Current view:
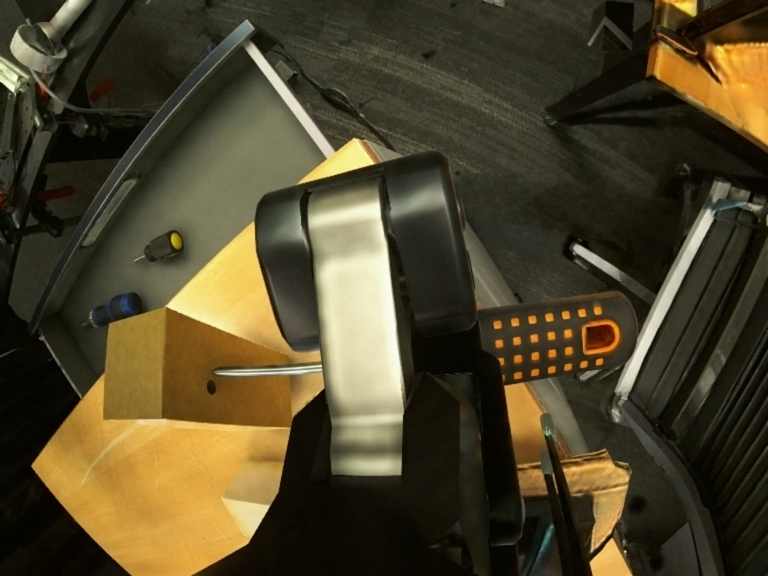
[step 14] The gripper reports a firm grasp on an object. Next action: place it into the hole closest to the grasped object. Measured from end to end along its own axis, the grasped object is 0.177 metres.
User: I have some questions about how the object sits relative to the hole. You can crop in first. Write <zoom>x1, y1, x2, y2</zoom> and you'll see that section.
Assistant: <zoom>180, 330, 280, 430</zoom>
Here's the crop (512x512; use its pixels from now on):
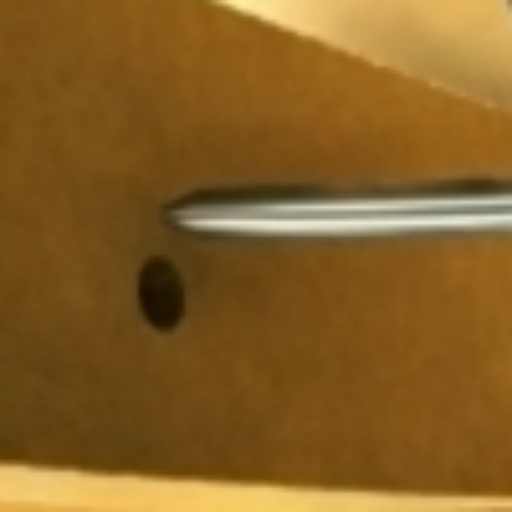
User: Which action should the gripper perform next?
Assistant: Swing the object's back end 4° toward the top of the picture and 5° to the near side, pivoting on its leading end. Shift the object 6.8 mm toward the bottom of the picture. Then slide it straight in.
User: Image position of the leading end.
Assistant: (164, 215)
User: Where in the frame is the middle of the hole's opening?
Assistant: (161, 293)
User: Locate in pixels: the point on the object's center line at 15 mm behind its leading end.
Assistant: (307, 207)
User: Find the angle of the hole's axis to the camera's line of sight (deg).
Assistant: 49
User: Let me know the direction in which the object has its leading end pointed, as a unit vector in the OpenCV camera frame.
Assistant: [-0.98, 0.13, 0.15]
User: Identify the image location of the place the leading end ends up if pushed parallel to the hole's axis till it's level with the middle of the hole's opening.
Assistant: (151, 217)
